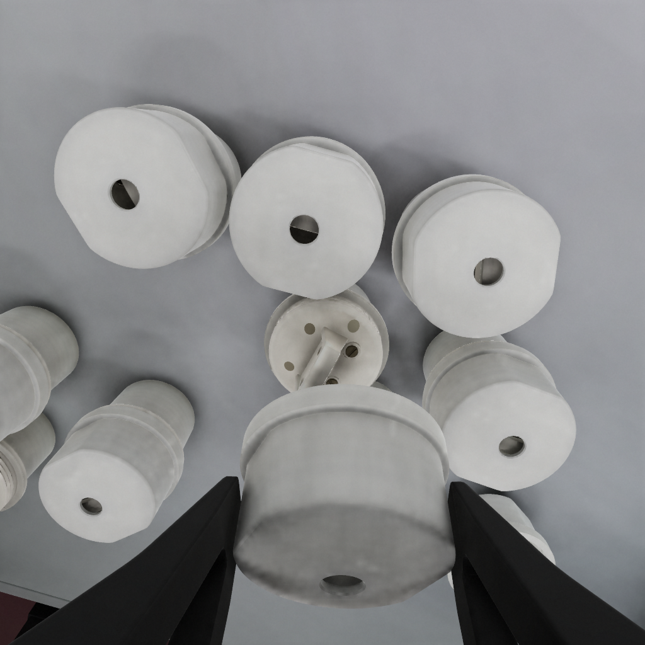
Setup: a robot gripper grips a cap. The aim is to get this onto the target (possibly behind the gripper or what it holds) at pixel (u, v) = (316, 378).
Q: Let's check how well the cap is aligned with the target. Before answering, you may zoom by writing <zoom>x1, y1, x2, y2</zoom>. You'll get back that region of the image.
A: <zoom>190, 260, 570, 640</zoom>
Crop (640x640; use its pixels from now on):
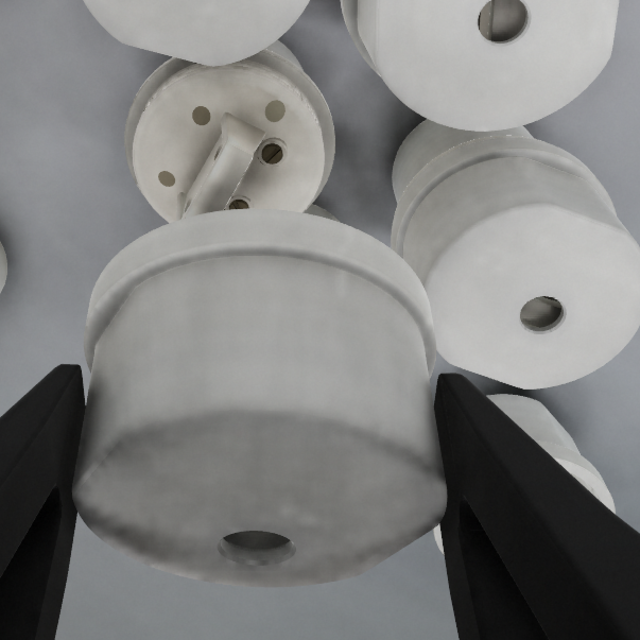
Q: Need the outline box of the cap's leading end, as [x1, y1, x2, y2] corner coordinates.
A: [90, 206, 429, 418]
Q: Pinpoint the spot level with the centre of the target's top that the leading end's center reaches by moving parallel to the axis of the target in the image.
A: (259, 200)
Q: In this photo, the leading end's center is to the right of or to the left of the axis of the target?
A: right
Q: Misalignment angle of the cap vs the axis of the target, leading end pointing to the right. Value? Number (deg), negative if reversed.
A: -1
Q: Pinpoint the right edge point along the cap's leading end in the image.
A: (427, 336)
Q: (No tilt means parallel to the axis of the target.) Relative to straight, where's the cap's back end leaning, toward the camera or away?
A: It's leaning away from the camera.
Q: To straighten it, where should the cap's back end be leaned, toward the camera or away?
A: It should be leaned toward the camera.
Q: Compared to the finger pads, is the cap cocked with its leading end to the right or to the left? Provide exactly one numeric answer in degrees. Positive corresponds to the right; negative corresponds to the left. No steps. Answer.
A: 0
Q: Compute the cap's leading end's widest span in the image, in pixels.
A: 340 px
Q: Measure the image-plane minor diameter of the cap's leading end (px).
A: 210 px
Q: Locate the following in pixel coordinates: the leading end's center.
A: (258, 326)
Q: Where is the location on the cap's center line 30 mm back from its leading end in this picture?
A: (256, 537)
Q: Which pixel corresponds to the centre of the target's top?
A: (212, 199)
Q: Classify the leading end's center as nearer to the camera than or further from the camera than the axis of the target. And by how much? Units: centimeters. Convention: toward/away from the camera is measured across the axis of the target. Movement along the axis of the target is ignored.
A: nearer, 0.1 cm
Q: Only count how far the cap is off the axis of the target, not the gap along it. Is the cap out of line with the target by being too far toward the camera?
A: Yes
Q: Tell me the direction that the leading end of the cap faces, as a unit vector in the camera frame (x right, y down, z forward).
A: [0.04, -0.61, 0.79]
